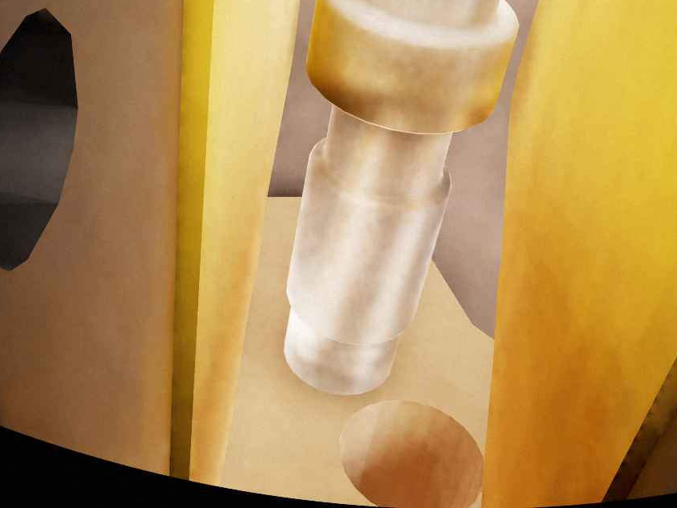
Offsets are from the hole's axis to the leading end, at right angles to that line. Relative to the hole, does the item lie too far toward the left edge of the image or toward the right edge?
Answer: It lies too far toward the left edge.
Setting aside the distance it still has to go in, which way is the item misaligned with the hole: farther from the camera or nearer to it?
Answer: Farther
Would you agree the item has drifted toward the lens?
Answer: No
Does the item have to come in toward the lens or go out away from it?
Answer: in
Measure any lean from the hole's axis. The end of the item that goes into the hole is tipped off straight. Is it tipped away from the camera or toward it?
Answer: away
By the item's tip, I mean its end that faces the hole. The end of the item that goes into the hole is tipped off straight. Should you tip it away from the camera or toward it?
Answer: toward
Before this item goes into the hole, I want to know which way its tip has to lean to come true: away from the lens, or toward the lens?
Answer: Toward the lens
